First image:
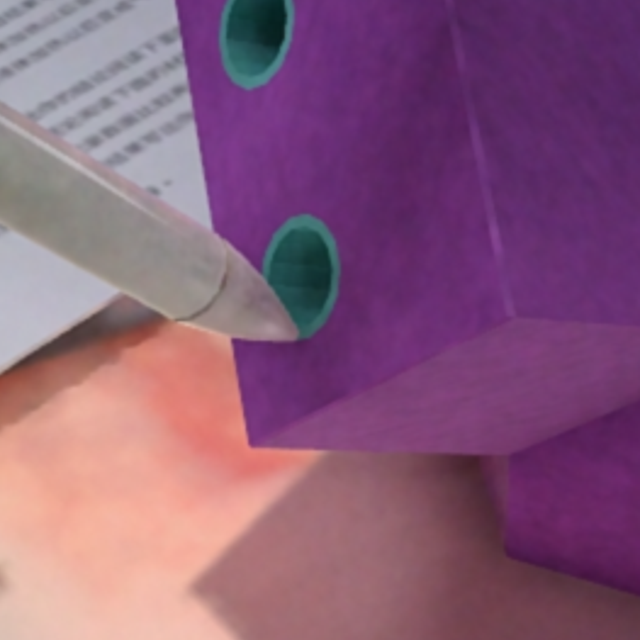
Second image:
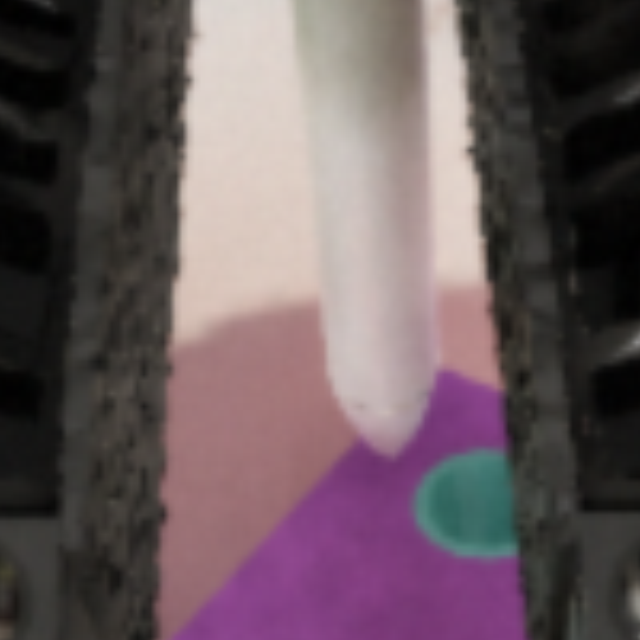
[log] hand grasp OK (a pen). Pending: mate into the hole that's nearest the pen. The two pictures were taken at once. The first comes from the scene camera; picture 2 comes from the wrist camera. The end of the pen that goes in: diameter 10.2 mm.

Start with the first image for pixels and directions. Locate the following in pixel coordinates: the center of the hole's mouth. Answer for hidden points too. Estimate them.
(299, 277)

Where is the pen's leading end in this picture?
(293, 335)

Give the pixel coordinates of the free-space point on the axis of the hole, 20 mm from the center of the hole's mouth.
(155, 265)

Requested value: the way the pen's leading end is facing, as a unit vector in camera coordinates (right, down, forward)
[0.65, 0.29, 0.71]

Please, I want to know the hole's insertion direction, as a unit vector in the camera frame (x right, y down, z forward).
[0.82, 0.00, 0.57]

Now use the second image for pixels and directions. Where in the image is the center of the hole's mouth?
(487, 502)

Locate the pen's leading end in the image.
(388, 450)

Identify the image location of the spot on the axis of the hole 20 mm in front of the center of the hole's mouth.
(475, 340)

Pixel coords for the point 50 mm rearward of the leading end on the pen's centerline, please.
(367, 165)

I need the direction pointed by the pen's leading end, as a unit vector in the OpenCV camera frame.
[0.10, 0.68, 0.73]

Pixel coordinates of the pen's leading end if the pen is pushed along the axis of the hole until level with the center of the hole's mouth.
(392, 492)

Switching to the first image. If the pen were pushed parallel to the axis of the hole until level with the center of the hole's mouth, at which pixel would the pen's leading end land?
(331, 337)

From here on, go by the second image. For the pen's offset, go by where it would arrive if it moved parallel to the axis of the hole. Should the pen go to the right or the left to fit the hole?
It should go to the right.

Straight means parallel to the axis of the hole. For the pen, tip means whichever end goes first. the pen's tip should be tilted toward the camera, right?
yes

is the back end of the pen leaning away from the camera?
no

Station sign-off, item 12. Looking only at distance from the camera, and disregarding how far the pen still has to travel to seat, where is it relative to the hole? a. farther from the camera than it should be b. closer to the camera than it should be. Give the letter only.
a

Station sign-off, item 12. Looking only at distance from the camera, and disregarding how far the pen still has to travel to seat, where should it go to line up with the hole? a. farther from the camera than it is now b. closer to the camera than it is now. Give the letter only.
b

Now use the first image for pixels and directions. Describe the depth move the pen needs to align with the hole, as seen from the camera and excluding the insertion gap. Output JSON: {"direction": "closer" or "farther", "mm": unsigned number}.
{"direction": "farther", "mm": 6.6}

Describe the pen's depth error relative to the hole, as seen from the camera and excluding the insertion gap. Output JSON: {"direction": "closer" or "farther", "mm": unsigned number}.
{"direction": "closer", "mm": 6.6}
